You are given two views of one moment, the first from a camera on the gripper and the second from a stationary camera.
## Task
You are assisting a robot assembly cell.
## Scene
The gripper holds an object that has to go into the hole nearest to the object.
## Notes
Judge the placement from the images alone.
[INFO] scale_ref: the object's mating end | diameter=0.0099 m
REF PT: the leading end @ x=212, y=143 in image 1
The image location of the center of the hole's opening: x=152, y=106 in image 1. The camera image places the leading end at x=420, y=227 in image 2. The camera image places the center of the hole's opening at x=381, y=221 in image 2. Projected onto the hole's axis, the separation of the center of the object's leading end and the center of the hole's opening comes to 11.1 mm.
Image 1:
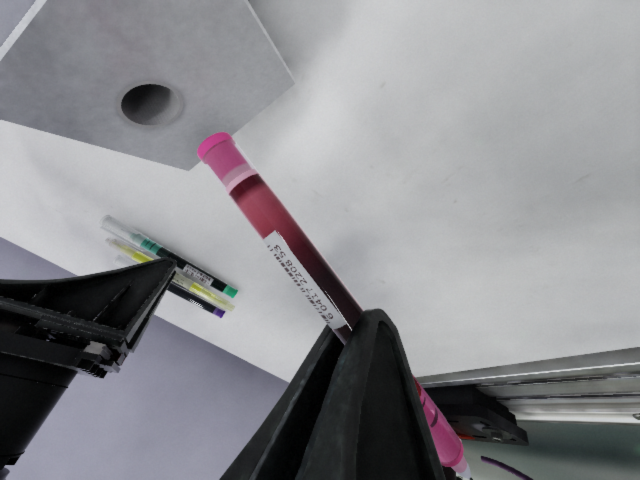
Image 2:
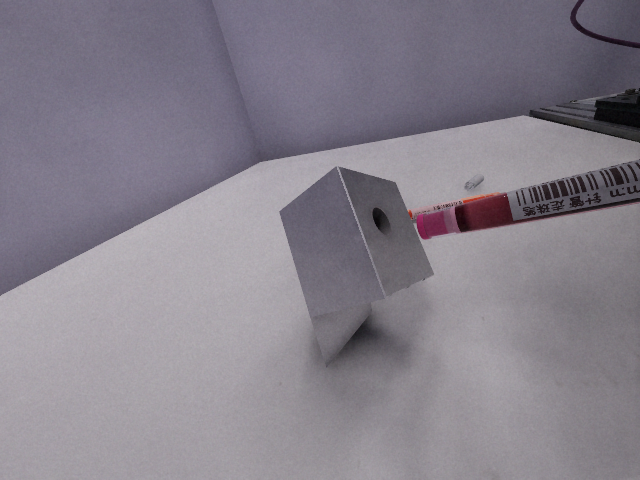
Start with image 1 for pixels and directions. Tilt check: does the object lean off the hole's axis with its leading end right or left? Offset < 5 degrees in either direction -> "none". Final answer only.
left
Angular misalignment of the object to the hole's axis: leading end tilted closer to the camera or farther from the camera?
closer
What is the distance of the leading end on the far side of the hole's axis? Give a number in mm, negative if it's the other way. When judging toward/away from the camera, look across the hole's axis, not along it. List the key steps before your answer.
Image 1: leading end at x=212, y=143, hole at x=152, y=106
Image 2: leading end at x=420, y=227, hole at x=381, y=221
Let g be the gap along the axis, d the offset away from image 1's camera, and s the offset to the right in image 1
s ≈ 8.0 mm
In image 1 it looks 10.9 mm out along the axis: 0.75 g + 0.66 d - 0.05 s = 10.9
In image 2 it looks 11.4 mm out along the axis: 0.9 g - 0.28 d + 0.33 s = 11.4
Solving: g = 11.1 mm, d = 4.5 mm
Answer: 4.5
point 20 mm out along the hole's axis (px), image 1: x=193, y=178
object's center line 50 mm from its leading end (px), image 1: x=329, y=295
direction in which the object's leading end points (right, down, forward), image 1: [-0.60, -0.79, -0.11]
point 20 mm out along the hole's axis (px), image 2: x=430, y=196
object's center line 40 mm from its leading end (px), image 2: x=570, y=196
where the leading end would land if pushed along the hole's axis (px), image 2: x=394, y=238
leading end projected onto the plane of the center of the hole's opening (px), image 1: x=192, y=107
